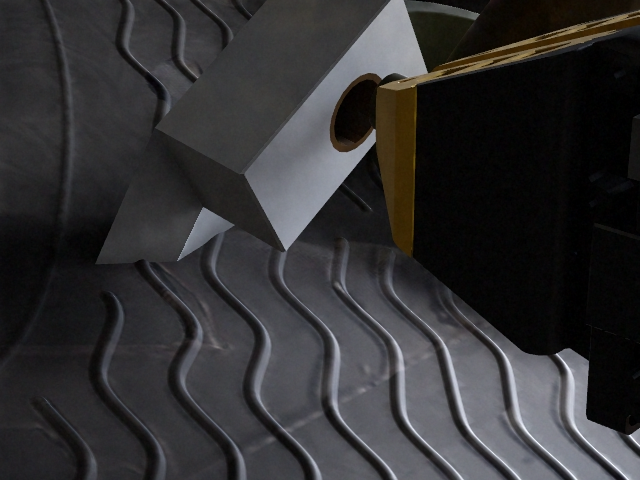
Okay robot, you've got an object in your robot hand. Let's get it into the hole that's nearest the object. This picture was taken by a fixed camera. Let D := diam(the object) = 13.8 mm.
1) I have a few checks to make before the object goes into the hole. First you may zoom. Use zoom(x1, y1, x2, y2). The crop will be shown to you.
zoom(290, 0, 470, 180)
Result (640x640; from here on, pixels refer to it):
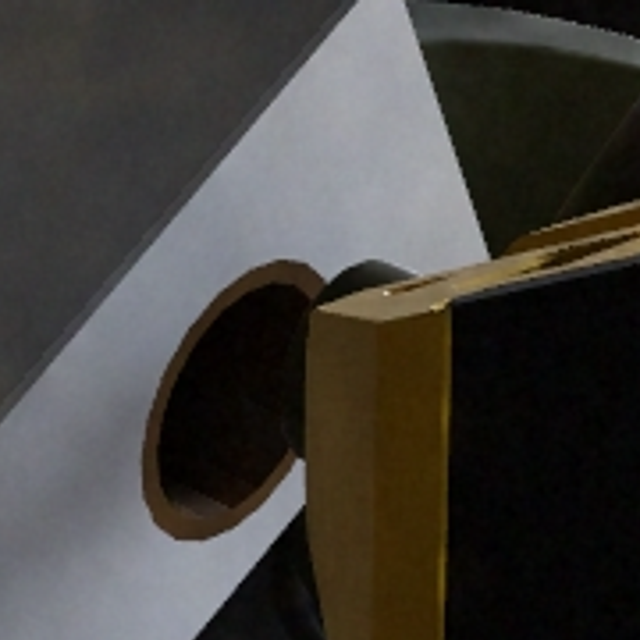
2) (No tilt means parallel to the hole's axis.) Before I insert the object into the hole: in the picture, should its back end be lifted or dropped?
Dropped
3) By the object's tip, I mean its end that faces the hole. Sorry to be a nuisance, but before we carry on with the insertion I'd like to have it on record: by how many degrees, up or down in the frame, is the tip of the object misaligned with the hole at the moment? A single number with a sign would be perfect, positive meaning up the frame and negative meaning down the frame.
-4.3°
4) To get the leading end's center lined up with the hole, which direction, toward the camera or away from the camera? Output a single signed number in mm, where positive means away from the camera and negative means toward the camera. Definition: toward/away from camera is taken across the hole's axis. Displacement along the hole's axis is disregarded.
-0.5
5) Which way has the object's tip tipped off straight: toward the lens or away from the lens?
Away from the lens, by 3.4°.
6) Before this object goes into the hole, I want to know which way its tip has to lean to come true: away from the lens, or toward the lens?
Toward the lens
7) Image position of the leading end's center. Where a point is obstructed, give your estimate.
(345, 362)
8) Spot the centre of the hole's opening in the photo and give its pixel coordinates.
(240, 401)
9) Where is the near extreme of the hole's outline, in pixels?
(178, 372)
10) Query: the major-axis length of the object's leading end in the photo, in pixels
219 px
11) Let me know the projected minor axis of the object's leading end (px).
121 px
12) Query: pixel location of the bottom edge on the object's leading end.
(302, 463)
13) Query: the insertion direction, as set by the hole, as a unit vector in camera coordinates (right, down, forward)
[-0.75, -0.42, 0.51]
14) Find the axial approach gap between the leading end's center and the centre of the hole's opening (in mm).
5.4 mm
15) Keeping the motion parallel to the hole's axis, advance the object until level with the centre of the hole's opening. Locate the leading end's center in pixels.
(279, 330)
